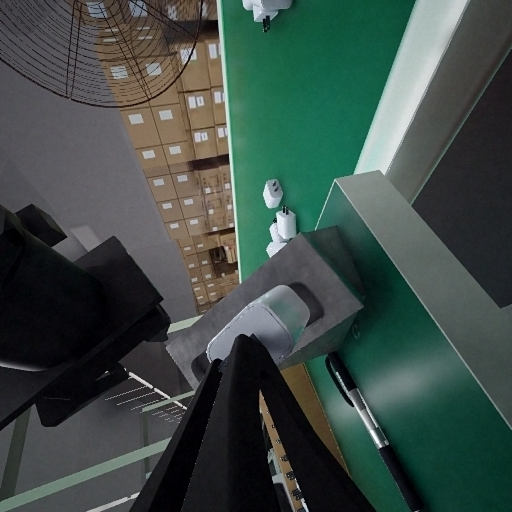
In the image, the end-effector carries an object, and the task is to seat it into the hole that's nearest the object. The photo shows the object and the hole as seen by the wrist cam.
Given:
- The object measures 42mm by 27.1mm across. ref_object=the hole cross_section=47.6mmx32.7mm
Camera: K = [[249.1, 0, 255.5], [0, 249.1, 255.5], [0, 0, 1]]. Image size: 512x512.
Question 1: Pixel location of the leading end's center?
(274, 318)
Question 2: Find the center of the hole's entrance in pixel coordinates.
(288, 314)
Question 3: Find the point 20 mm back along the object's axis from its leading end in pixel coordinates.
(263, 330)
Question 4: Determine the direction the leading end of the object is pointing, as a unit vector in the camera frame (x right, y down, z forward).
[0.36, -0.07, 0.93]
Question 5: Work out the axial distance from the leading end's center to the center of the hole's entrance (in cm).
3.0
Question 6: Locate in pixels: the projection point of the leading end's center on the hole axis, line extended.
(277, 329)
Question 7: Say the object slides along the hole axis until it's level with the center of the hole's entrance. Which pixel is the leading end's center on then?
(286, 305)
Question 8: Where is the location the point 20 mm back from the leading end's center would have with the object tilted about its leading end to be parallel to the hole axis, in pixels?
(264, 330)
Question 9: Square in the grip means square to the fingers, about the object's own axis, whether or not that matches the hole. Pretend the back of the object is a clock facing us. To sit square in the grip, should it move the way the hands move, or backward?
It should move the way the hands move, 6°.
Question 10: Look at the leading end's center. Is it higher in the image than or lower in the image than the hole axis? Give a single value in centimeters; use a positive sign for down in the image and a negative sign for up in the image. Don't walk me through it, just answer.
-0.6
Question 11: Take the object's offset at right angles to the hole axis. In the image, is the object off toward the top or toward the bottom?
Top
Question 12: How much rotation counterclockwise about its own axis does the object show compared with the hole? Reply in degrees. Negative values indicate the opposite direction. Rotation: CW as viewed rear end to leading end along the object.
5
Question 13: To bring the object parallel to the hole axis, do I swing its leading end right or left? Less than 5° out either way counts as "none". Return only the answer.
none
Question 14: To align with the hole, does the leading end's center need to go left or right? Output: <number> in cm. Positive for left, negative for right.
-0.2
